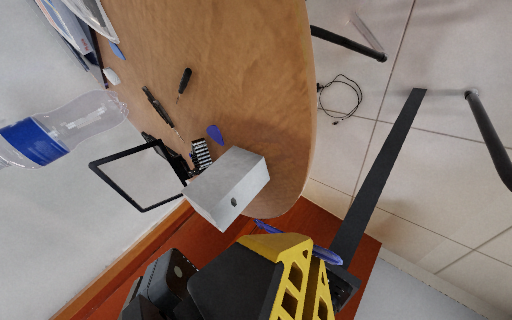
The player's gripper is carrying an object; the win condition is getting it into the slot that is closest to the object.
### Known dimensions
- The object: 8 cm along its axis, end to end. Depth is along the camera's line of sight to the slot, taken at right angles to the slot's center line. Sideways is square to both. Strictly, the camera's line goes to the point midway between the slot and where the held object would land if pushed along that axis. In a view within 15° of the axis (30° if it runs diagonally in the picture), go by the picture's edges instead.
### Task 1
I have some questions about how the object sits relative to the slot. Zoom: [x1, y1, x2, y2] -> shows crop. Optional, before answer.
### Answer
[190, 180, 290, 280]
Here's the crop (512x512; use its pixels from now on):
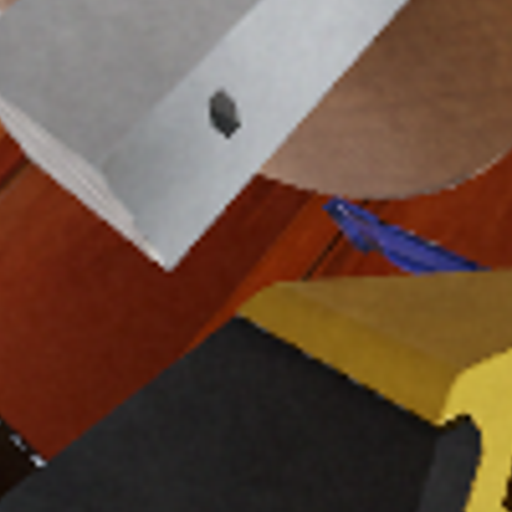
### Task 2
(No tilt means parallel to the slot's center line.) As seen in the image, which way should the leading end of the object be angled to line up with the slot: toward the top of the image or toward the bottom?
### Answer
top
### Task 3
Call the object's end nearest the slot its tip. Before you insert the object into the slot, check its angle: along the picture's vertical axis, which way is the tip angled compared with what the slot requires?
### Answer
Down
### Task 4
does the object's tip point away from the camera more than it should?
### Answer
yes
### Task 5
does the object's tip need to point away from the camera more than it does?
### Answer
no
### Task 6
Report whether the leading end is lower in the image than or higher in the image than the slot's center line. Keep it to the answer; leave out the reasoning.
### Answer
Lower
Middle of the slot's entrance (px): (223, 114)
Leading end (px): (346, 223)
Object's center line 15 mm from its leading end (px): (397, 247)
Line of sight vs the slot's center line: 53.3°
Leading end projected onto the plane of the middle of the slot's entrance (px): (212, 135)
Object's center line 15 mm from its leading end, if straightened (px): (416, 269)
